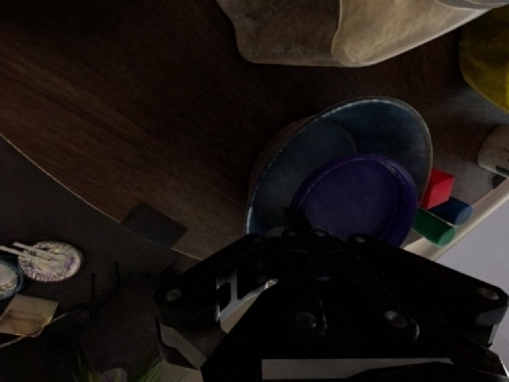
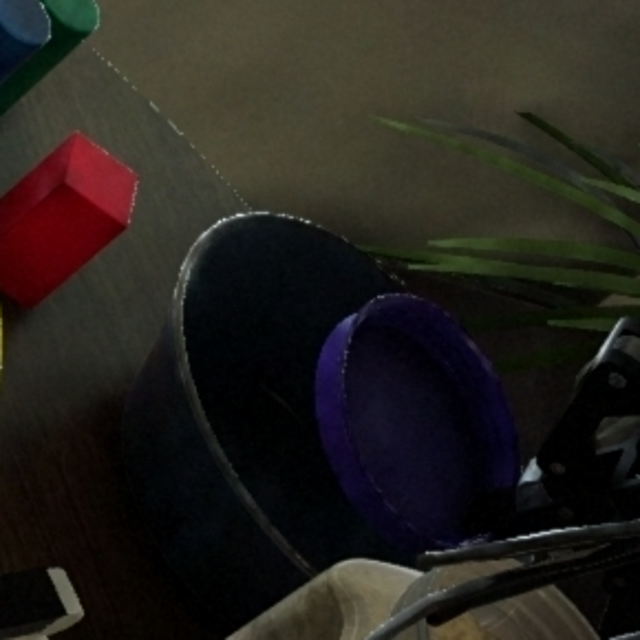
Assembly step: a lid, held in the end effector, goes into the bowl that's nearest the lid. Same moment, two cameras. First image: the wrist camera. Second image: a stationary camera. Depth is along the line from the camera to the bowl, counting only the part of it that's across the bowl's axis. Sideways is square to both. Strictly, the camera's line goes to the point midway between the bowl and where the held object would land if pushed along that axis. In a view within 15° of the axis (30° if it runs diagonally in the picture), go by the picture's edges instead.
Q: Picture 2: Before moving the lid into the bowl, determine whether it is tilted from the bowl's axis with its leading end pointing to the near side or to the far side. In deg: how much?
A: Far side, 5°
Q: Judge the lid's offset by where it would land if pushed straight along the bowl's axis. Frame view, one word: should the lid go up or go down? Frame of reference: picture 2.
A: up
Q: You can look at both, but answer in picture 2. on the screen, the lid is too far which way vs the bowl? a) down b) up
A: a
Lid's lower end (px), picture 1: [344, 213]
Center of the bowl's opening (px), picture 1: [344, 210]
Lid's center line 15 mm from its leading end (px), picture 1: [356, 222]
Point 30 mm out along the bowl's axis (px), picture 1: [371, 231]
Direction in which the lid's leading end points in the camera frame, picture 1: [-0.19, -0.34, 0.92]
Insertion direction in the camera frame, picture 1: [-0.35, -0.45, 0.82]
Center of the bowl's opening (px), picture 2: [359, 420]
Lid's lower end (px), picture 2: [400, 434]
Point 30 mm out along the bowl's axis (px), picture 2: [417, 377]
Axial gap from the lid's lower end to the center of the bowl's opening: 12 mm
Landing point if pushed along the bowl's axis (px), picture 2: [377, 451]
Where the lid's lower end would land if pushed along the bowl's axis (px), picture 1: [334, 205]
